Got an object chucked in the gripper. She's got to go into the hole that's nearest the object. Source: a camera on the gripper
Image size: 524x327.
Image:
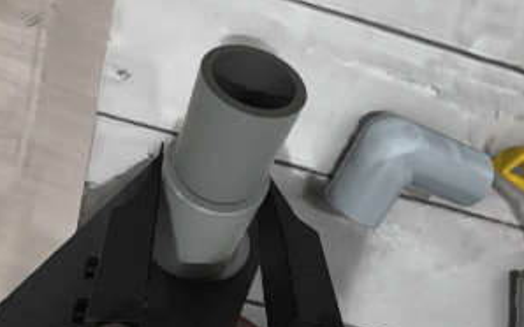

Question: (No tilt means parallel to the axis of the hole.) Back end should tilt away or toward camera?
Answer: away
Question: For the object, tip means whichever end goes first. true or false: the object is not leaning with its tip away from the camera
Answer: false
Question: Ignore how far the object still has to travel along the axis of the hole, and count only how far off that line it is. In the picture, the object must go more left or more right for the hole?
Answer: More right
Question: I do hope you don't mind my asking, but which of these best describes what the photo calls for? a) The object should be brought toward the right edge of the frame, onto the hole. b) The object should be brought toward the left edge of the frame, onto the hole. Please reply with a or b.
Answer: a
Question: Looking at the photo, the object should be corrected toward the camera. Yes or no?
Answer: No
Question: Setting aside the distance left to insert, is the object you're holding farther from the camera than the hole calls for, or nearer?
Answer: Nearer
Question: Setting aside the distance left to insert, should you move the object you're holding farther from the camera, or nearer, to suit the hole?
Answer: Farther
